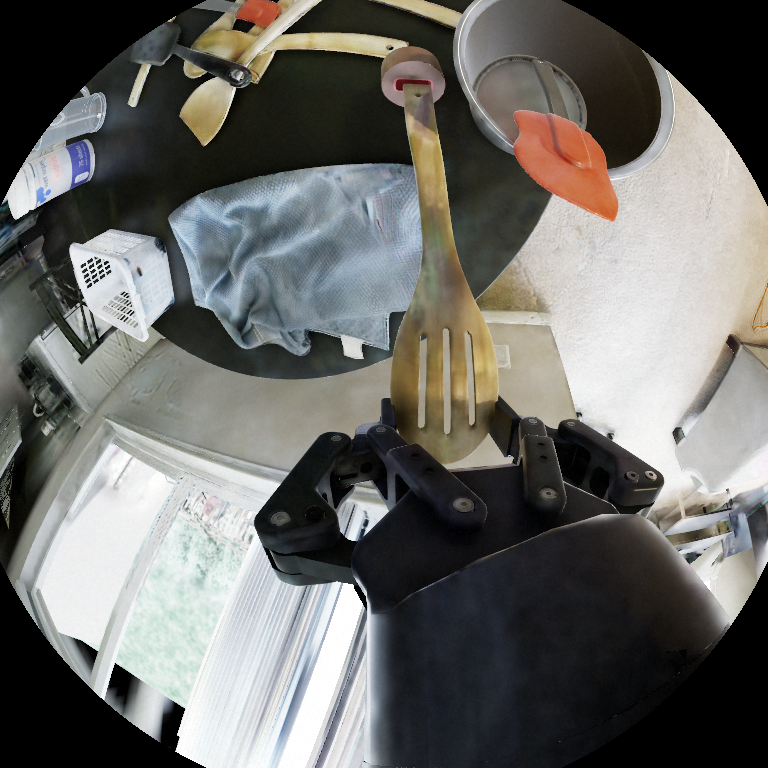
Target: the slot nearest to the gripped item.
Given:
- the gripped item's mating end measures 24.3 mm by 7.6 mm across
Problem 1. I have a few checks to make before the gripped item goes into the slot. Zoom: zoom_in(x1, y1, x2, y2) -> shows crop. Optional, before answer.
zoom_in(370, 60, 470, 160)
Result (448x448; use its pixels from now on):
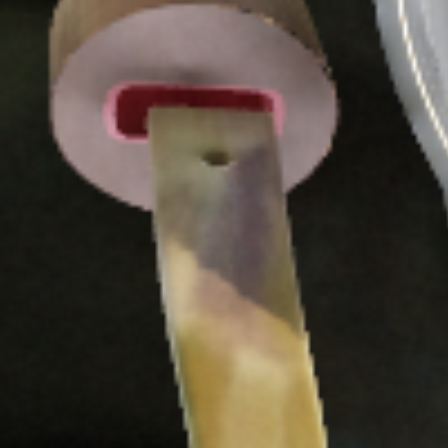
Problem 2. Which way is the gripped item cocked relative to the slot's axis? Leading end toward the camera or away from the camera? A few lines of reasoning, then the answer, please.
Leading end at x=210, y=116
50 mm back along its center line: x=234, y=257
If it were straight, that would be at x=230, y=242
The difference has a component of 16.1 px away from the camera
At about 4.44 px/mm, that's 16.1 / 4.44 = 3.6 mm
Its back end leans asin(3.6 / 50) = 4° that way, so its leading end points toward the camera
Answer: Toward
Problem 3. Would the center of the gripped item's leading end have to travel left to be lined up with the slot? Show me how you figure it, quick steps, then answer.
Leading end at x=210, y=116, slot at x=194, y=114
Gap along the axis ≈ 2.1 mm
Pushed straight in, it lands at x=209, y=112
Its miss has a component of 15.2 px right
Scale that way ≈ 5.37 px/mm
Offset = 15.2 / 5.37 = 2.8 mm
Answer: Yes
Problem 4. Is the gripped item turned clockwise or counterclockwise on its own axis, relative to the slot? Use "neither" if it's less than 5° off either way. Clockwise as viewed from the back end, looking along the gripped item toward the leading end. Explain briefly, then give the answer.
Across its leading end, its midline runs from x=146, y=114 to x=273, y=120
Matched to the slot, that would run from x=146, y=115 to x=273, y=120
So it's rolled about 0°
Answer: neither
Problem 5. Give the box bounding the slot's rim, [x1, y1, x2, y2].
[114, 86, 274, 141]
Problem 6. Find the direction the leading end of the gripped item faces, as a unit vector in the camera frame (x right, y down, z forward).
[-0.02, -1.00, -0.01]
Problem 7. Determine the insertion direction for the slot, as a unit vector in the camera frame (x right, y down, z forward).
[0.00, -1.00, 0.06]
